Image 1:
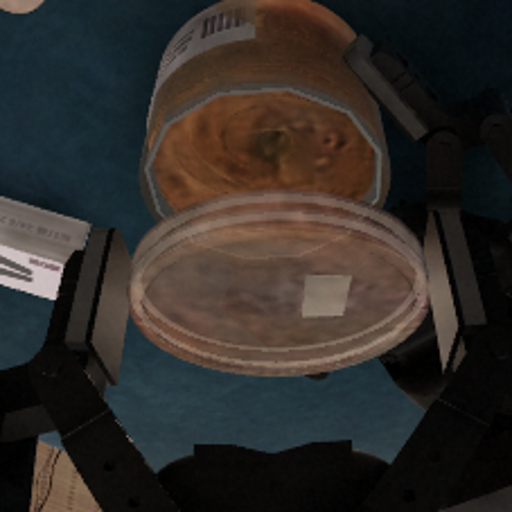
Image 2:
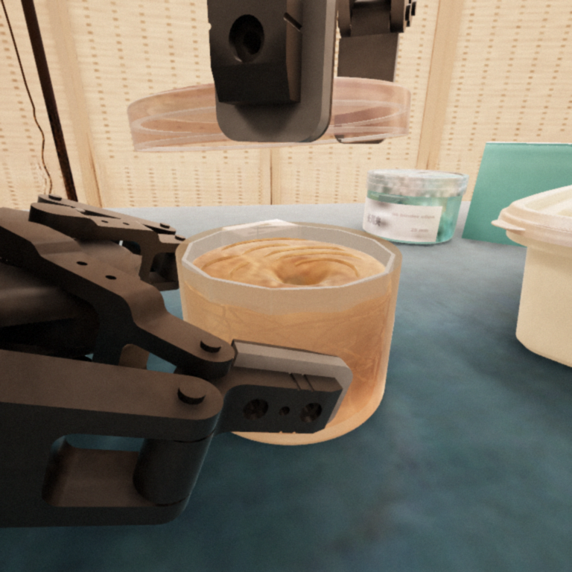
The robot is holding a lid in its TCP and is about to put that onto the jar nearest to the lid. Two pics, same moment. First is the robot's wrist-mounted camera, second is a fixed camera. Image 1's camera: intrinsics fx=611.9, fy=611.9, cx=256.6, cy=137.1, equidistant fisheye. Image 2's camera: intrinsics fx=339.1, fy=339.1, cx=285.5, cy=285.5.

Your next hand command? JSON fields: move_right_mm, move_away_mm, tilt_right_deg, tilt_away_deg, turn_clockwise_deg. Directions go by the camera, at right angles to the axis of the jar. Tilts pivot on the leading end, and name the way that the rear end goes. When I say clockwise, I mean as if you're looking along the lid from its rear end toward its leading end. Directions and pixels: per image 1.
{"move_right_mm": -3.8, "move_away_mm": -5.0, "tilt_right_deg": 0, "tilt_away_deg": -5, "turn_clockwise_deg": 0}
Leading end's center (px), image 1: [278, 283]
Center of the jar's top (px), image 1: [264, 185]
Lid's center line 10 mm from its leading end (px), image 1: [279, 313]
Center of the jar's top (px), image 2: [288, 248]
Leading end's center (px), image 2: [272, 144]
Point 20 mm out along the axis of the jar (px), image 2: [289, 195]
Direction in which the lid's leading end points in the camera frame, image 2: [0.06, 0.93, 0.36]
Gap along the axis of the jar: 36.7 mm
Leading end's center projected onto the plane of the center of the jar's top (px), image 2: [272, 249]
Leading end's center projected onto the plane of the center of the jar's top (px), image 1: [276, 195]
